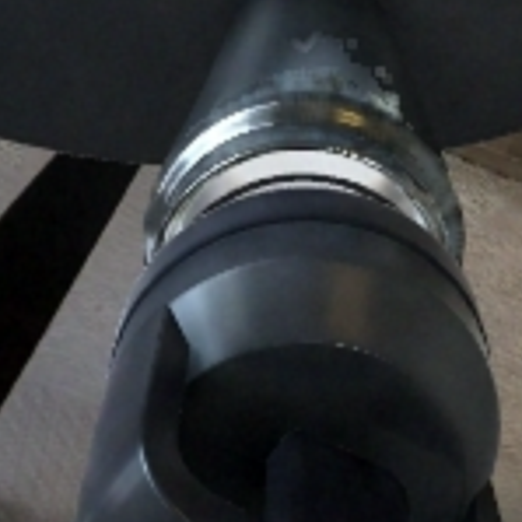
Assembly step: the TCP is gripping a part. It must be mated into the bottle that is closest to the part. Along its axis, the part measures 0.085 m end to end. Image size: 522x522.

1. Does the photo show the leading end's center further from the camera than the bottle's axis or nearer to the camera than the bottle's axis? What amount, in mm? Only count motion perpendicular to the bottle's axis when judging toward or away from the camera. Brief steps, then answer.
Leading end at [300, 302], bottle at [302, 286]
Gap along the axis ≈ 1.5 mm
Pushed straight in, it lands at [300, 298]
Its miss has a component of 12.3 px further from the camera
Scale that way ≈ 3.71 px/mm
Offset = 12.3 / 3.71 = 3.3 mm
=> Further, 3.3 mm
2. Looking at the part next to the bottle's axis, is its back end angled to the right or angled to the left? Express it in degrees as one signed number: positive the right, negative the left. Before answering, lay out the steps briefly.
Leading end at [300, 302]
30 mm back along its center line: [301, 384]
If it were straight, that would be at [296, 384]
The difference has a component of 5.2 px to the right
At about 4.9 px/mm, that's 5.2 / 4.9 = 1.1 mm
Its back end leans asin(1.1 / 30) = 2° that way, so its leading end points to the left
=> 2
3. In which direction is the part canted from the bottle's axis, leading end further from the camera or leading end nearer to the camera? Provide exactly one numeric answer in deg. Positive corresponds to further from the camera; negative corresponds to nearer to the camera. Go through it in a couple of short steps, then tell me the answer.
If it were straight, the part would be seen about 32° from end-on
It's seen about 32° from end-on
Its back end leans 32 - 32 = 0°
=> 0
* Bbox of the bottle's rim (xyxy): [158, 152, 445, 410]
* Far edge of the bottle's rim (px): [295, 411]
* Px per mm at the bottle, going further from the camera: 3.7
